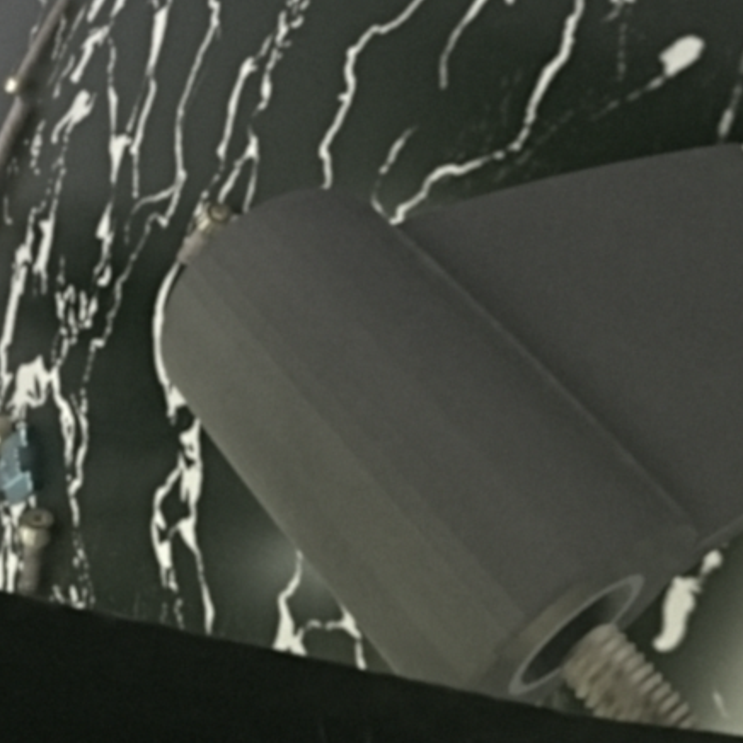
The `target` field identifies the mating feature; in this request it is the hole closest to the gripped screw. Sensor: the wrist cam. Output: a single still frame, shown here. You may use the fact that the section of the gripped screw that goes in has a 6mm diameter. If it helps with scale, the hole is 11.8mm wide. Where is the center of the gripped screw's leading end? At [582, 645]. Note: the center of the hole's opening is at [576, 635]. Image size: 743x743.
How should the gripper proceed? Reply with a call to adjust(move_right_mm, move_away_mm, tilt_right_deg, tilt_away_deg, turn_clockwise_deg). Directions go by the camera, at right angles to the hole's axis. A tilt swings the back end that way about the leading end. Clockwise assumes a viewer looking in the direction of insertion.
adjust(0.2, 1.5, -1, -1, 0)

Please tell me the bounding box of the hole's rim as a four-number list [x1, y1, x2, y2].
[520, 584, 632, 685]

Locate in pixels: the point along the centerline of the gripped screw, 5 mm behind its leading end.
[626, 693]

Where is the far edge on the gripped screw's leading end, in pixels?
[587, 650]

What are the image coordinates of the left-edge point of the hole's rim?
[520, 685]

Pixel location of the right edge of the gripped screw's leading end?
[611, 619]

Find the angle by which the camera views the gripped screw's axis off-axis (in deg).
79.6°

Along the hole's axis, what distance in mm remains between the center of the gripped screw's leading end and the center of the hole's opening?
1 mm

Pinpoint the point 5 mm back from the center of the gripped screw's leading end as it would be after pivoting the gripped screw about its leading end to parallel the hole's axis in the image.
[625, 693]

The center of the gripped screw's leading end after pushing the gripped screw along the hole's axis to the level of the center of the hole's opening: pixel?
[572, 634]

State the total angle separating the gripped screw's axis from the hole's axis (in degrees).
1.2°
